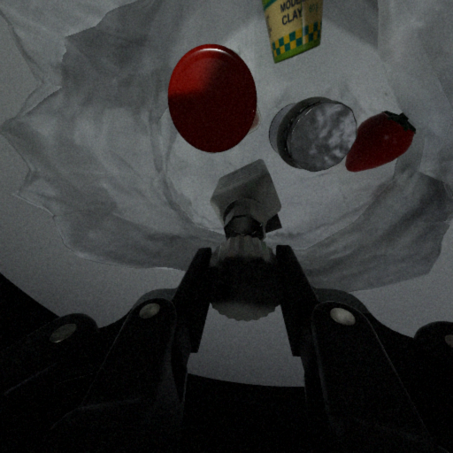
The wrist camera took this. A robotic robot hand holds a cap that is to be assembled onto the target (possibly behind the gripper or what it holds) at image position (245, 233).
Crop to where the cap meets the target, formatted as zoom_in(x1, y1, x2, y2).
zoom_in(170, 200, 320, 350)
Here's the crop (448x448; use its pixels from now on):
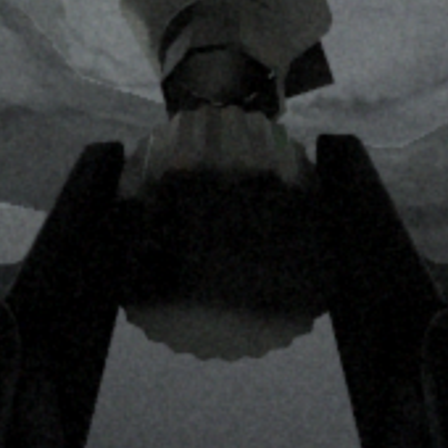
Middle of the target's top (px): [223, 98]
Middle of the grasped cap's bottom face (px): [218, 196]
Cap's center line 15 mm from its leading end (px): [219, 252]
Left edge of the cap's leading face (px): [120, 193]
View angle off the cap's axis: 31°
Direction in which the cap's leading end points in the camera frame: [0.09, -0.32, 0.94]
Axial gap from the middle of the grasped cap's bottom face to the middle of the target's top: 30.7 mm
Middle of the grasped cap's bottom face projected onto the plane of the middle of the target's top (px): [220, 97]
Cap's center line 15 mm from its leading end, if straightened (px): [217, 269]
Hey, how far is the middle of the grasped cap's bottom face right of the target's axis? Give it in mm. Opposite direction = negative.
-0.7
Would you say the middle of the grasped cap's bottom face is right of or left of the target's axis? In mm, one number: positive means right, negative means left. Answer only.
-0.7
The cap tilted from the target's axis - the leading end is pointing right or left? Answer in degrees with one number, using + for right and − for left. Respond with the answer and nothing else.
-1
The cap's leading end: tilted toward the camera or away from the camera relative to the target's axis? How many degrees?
Away, 12°
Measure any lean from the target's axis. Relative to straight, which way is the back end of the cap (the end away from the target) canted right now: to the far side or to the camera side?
Camera side
